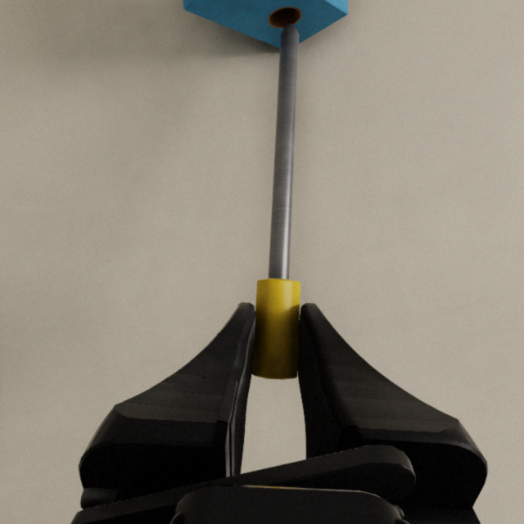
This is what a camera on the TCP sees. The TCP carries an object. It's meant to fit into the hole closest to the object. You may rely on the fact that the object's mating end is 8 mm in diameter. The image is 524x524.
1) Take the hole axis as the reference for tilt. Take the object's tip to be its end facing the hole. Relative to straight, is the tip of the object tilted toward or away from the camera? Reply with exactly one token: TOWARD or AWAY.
AWAY

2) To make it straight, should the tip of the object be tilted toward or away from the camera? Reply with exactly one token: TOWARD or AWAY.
TOWARD

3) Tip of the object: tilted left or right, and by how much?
Right by 7°
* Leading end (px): [290, 28]
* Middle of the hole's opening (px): [284, 17]
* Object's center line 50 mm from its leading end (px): [285, 129]
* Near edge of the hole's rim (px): [283, 8]
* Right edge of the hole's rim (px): [300, 14]
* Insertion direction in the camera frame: [-0.12, -0.98, -0.14]
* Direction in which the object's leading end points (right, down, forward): [0.05, -0.98, 0.19]
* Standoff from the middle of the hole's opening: 4 mm
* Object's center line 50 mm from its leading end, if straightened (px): [301, 144]
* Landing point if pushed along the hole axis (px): [289, 17]
